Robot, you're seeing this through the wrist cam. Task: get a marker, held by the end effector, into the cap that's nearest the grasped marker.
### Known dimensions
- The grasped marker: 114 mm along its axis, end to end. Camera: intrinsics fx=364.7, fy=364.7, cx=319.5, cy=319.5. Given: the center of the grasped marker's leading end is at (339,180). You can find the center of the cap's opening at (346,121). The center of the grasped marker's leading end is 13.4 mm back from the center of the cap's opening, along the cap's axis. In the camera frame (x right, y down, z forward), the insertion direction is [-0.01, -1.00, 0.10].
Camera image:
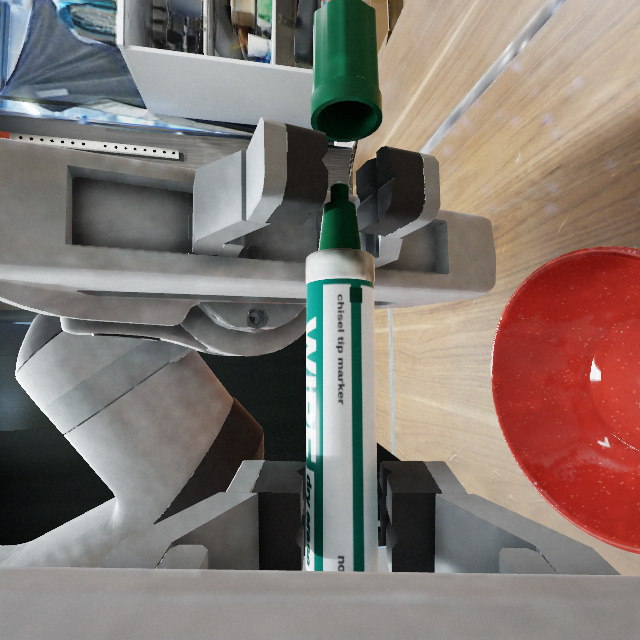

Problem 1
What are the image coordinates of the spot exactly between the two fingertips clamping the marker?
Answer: (342,487)

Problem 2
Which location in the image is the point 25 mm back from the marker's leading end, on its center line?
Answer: (340,277)

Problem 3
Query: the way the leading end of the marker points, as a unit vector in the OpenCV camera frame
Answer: [0.00, -0.99, 0.10]

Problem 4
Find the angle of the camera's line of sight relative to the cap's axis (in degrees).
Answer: 56°

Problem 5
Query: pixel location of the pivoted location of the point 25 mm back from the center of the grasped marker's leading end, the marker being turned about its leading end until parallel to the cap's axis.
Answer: (341,277)

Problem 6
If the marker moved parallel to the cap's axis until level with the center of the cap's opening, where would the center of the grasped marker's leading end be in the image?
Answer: (338,129)

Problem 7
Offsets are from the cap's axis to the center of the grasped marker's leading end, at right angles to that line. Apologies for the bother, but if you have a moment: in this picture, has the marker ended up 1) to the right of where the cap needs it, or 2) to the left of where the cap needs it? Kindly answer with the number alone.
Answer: 2

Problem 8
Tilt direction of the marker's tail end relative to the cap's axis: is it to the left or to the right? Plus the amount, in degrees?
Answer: Left, 1°

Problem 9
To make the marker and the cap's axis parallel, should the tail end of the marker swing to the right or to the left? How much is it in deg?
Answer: Right, 1°

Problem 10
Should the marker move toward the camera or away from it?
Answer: toward

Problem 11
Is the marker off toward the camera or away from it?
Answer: away
